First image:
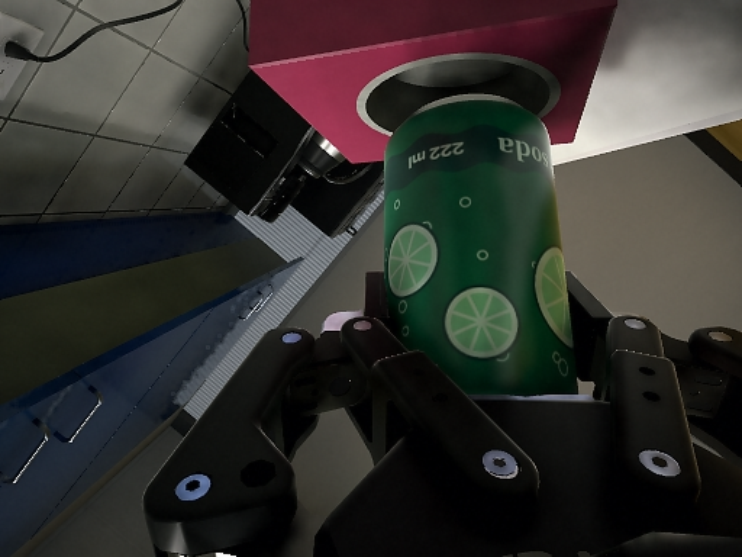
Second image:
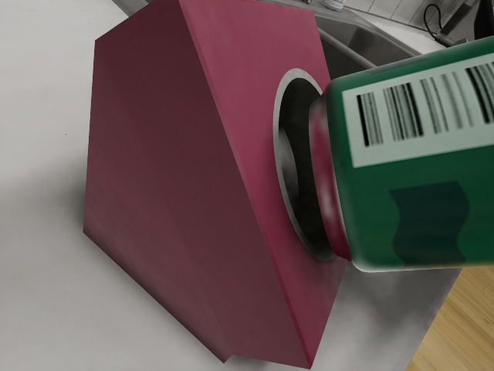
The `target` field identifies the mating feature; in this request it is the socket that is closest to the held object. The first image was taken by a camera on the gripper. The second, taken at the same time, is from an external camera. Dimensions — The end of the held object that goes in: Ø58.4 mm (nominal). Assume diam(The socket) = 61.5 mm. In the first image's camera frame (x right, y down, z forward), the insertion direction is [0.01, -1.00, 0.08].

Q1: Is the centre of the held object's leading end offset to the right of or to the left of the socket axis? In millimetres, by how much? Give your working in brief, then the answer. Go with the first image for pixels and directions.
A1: Leading end at [463, 135], socket at [454, 107]
Gap along the axis ≈ 5.3 mm
Pushed straight in, it lands at [462, 121]
Its miss has a component of 8.1 px to the right
Scale that way ≈ 2.86 px/mm
Offset = 8.1 / 2.86 = 2.8 mm
So: 2.8 mm right
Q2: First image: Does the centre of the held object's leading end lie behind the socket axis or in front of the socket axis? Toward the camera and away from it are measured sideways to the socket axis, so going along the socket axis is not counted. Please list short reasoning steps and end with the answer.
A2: The first image: leading end at [463, 135], socket at [454, 107]
The second image: leading end at [325, 178], socket at [319, 163]
Let g be the gap along the axis, d the offset away from the first image's camera, and s the offset to the right in the first image
s ≈ 2.8 mm
In the first image it looks 10.0 mm out along the axis: 0.91 g + 0.41 d = 10.0
In the second image it looks 1.1 mm out along the axis: 0.94 g - 0.33 d + 0.06 s = 1.1
Solving: g = 5.4 mm, d = 12.5 mm
So: behind
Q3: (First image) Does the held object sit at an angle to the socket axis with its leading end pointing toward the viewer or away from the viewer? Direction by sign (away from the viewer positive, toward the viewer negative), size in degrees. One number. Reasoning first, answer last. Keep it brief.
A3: If it were straight, the held object would be seen about 69° from end-on
It's seen about 57° from end-on
Its back end leans 69 - 57 = 12° toward the viewer, so its leading end points away from the viewer
So: 12
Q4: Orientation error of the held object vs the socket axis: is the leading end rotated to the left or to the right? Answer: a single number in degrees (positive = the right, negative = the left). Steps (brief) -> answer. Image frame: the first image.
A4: Leading end at [463, 135]
50 mm back along its center line: [470, 264]
If it were straight, that would be at [464, 270]
The difference has a component of 5.7 px to the right
At about 2.92 px/mm, that's 5.7 / 2.92 = 2.0 mm
Its back end leans asin(2.0 / 50) = 2° that way, so its leading end points to the left
So: -2
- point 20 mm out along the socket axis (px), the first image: [455, 164]
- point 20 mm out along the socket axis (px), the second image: [378, 153]
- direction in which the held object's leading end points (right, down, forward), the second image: [-0.92, 0.16, 0.36]
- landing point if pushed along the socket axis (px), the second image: [309, 181]
